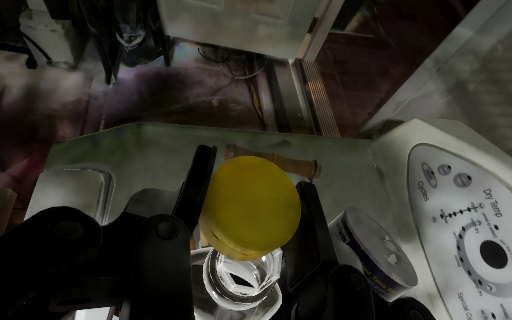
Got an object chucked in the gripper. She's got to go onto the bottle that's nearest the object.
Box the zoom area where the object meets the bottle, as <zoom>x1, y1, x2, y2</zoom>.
<zoom>140, 120, 330, 310</zoom>
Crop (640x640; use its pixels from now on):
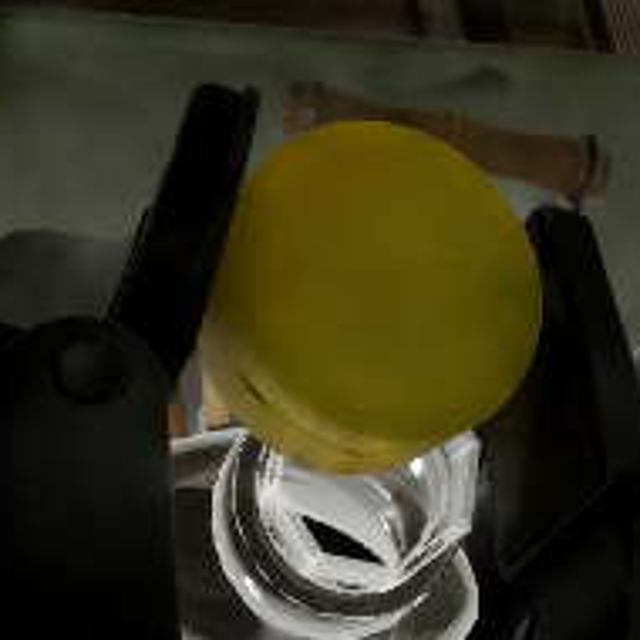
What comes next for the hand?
Swing the object's back end 8° left, pivoting on its leading end. Shift the object 9.5 mm right and 10.3 mm down in the image. Then push it straight on.
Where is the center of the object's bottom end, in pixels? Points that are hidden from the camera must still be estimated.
x=344, y=317
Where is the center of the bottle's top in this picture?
x=377, y=462
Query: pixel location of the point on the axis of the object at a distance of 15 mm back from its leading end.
x=393, y=269
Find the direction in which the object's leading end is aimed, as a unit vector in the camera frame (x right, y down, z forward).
[-0.36, 0.48, 0.80]
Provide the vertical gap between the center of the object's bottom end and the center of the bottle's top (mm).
24.5 mm
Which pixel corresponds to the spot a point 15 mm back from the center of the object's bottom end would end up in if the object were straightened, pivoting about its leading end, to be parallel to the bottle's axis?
x=373, y=266
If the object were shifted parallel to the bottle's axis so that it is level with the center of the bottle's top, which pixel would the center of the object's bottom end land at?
x=310, y=379
